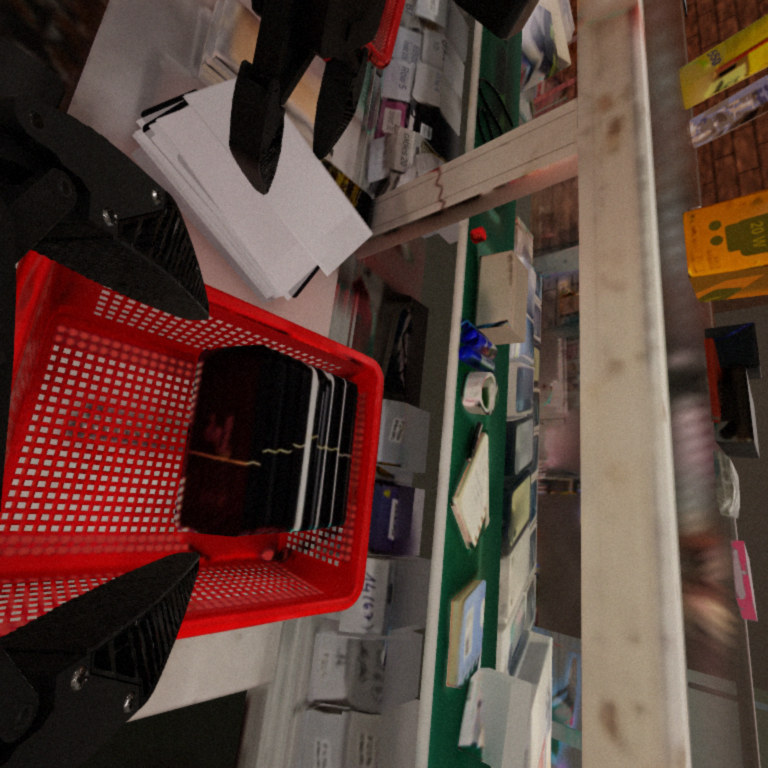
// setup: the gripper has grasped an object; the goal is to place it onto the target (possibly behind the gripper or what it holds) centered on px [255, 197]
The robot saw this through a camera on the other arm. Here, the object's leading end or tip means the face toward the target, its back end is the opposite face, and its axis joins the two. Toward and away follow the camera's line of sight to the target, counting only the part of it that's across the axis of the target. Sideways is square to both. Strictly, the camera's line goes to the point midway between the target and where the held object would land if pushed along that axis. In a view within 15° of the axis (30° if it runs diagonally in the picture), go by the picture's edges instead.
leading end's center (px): [290, 175]
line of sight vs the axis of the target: 42 degrees
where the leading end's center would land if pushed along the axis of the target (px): [260, 195]

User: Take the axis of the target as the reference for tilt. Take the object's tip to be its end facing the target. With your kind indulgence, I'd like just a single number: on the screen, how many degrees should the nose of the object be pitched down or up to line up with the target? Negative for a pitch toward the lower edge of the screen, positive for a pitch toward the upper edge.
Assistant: +10°

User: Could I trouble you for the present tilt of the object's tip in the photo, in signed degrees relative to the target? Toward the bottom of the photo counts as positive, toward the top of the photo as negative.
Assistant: +10°
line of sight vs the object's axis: 48 degrees

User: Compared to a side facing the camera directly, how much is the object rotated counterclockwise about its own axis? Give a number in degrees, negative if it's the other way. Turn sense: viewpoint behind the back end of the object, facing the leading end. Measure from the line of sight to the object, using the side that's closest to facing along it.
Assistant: -11

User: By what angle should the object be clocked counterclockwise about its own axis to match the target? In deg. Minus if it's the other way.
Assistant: 1

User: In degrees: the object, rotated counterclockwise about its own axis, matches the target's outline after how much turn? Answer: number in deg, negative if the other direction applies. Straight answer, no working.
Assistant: 1
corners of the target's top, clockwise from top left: [155, 118], [227, 91], [328, 254], [283, 296]

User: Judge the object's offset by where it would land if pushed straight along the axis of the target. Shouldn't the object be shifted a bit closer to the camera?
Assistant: Yes

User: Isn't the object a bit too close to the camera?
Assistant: No
